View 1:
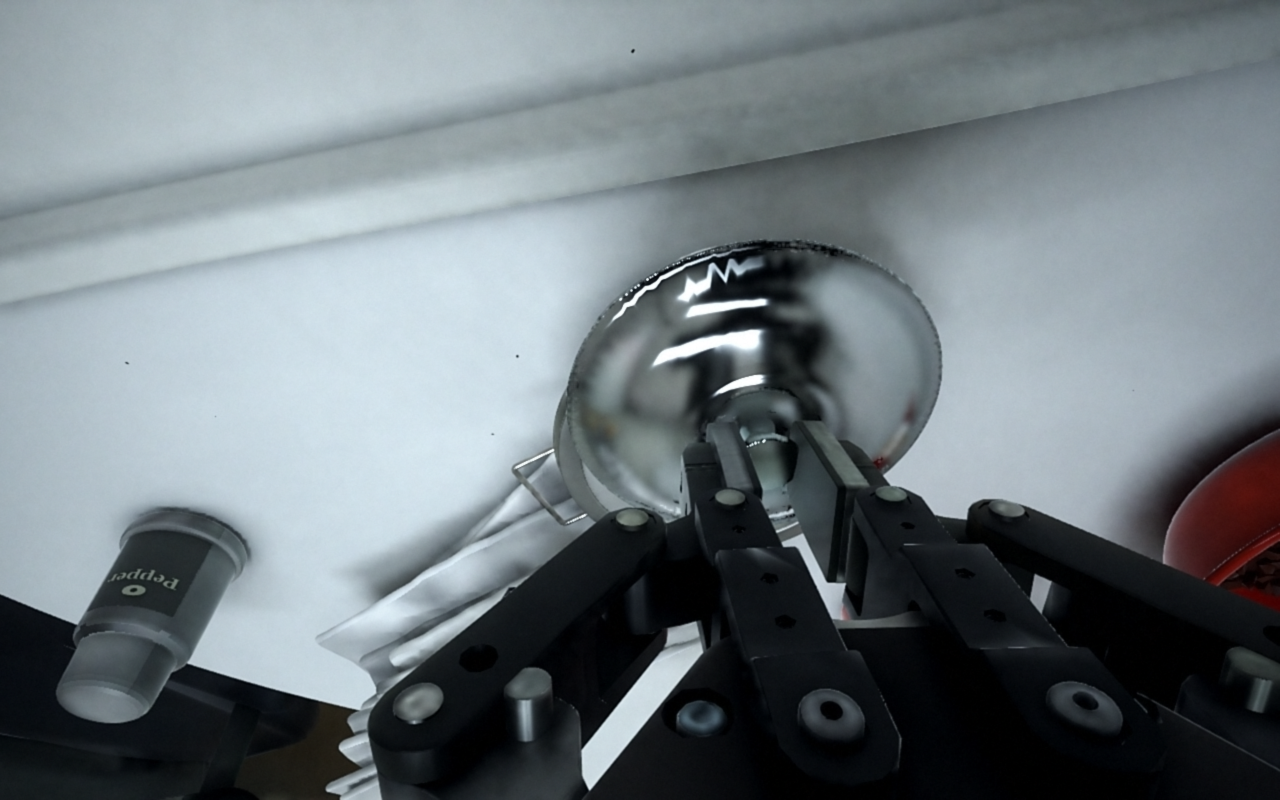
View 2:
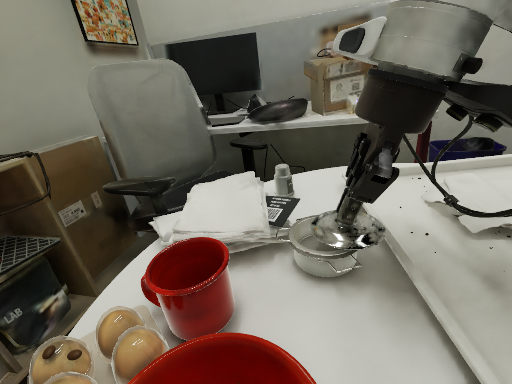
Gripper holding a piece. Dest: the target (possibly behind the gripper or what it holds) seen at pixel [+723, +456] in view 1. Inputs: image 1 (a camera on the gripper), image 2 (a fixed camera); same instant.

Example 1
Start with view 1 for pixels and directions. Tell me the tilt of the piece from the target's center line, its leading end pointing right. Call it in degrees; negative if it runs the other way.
0
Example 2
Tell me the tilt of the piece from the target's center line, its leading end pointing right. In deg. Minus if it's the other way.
0
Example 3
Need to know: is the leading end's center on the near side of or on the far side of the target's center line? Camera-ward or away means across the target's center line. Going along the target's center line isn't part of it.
near side
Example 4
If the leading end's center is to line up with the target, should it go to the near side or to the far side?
far side
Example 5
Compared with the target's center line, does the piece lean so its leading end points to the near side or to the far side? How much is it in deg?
1° to the far side
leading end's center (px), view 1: [752, 407]
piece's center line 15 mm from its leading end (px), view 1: [761, 447]
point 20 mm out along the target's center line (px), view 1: [733, 507]
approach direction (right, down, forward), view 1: [-0.04, -0.65, 0.76]
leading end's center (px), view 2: [345, 227]
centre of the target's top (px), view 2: [323, 232]
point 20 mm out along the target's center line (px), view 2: [323, 219]
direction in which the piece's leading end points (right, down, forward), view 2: [0.11, 0.90, 0.41]
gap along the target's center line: 10.6 mm
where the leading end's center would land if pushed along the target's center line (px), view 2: [345, 234]
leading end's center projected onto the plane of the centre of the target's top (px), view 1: [745, 381]
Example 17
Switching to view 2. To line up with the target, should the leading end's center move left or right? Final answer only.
left
